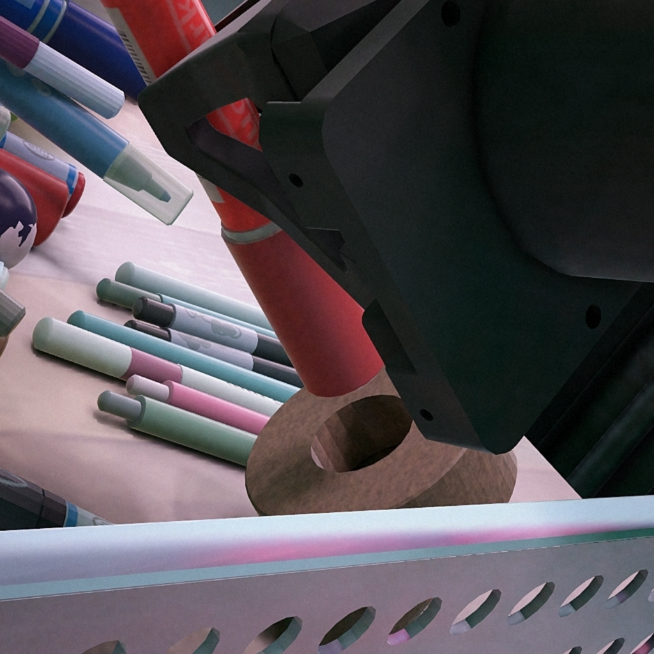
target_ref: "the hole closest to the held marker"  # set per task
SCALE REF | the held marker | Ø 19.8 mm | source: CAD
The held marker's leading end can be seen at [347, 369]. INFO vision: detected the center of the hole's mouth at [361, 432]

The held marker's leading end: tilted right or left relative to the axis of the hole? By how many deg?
0°
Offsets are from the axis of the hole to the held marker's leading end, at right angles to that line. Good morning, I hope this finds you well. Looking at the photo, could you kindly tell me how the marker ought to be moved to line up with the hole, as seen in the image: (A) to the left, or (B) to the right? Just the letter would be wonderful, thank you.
A
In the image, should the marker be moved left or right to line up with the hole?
Left
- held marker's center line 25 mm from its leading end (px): [300, 282]
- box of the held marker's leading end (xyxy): [305, 338, 389, 400]
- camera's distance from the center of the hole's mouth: 39.1 cm
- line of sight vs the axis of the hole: 54°
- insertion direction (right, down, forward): [0.40, 0.75, 0.53]
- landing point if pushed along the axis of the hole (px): [377, 425]
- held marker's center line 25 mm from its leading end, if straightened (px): [300, 282]
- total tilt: 1°
